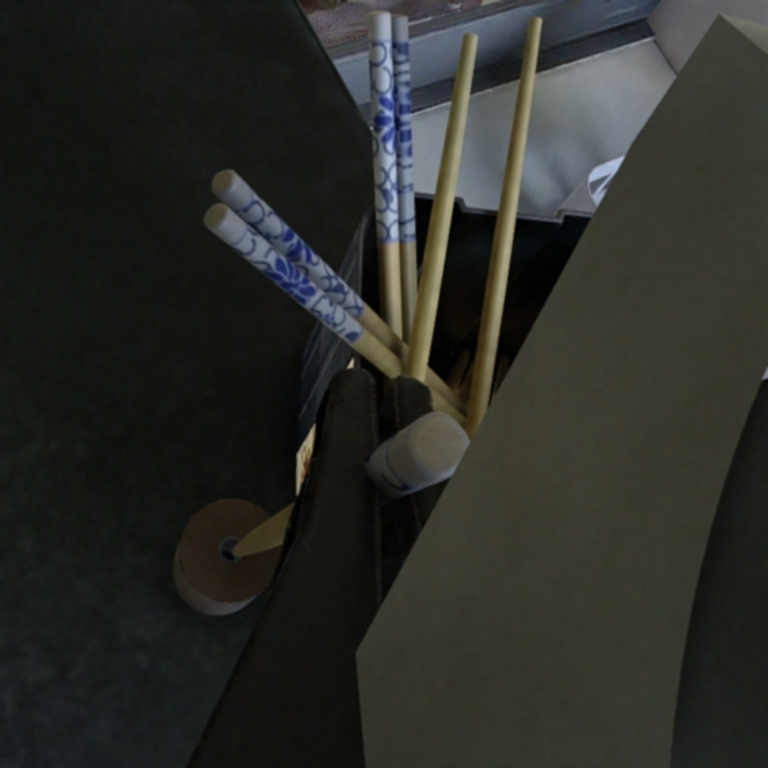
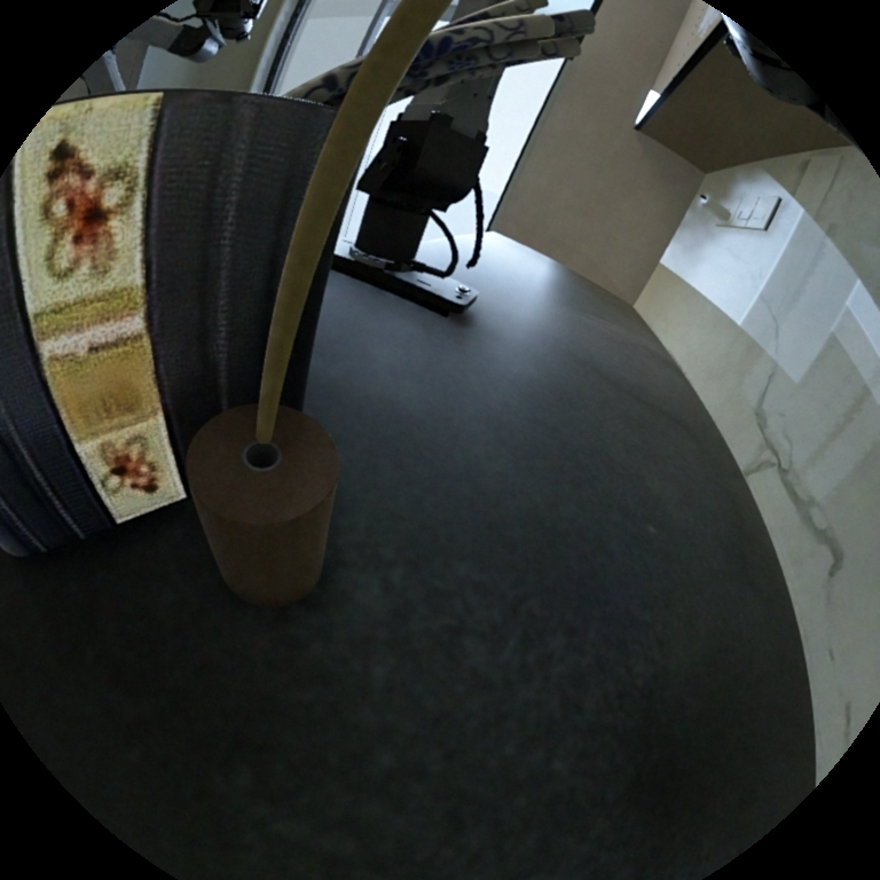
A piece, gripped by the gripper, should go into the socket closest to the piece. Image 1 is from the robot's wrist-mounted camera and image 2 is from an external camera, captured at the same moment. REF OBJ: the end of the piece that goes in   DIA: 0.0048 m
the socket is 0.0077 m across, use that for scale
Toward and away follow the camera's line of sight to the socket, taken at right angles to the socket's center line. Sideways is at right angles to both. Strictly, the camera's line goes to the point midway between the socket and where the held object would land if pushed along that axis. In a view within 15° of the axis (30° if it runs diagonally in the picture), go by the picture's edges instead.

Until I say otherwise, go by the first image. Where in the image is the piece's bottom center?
(237, 551)
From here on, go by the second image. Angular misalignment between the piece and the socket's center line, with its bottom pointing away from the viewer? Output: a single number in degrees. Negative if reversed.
-1
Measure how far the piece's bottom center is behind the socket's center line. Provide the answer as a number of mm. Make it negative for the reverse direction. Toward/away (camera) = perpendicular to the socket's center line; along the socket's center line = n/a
+2
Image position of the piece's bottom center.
(263, 439)
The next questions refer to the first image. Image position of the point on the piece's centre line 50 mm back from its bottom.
(250, 543)
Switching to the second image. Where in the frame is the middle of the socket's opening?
(262, 455)
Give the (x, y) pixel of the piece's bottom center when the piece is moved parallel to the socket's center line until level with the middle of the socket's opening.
(263, 448)
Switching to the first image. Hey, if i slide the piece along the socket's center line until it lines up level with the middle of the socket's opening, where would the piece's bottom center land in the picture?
(236, 552)
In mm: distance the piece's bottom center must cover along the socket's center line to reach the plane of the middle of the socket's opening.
3 mm
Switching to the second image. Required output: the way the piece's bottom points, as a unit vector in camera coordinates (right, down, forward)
[-0.42, 0.71, 0.57]
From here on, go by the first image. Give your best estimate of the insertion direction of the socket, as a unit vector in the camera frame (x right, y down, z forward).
[-0.26, 0.32, 0.91]
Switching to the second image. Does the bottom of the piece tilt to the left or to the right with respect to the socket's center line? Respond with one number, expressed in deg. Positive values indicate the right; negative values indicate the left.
-6
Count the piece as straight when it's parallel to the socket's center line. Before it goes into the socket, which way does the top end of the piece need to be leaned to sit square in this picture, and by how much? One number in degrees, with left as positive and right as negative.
6°
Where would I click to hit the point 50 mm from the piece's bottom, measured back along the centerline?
(318, 209)
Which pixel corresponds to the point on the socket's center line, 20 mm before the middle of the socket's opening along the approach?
(262, 384)
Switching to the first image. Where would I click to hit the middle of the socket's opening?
(231, 549)
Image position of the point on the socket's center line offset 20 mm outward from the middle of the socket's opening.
(237, 540)
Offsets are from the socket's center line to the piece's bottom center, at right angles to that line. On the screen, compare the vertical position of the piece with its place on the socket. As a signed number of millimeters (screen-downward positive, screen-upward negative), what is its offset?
+1 mm
